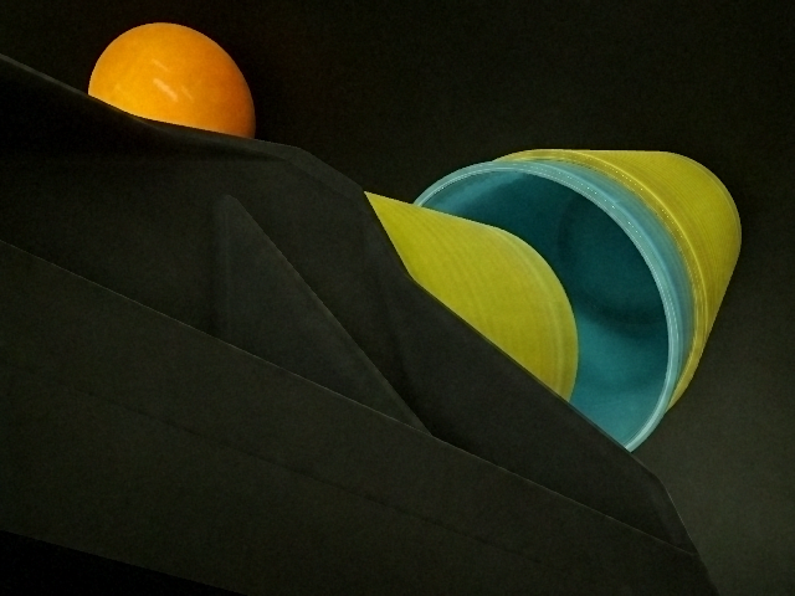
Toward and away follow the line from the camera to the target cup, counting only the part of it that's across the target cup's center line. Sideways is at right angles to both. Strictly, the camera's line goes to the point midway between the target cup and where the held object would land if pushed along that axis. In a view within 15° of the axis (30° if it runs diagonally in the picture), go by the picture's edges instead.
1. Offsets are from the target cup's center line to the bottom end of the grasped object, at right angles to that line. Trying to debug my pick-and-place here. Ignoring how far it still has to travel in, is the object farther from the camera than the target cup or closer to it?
Farther
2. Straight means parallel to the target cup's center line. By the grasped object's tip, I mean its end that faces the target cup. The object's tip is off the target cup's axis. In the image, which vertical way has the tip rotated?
Down
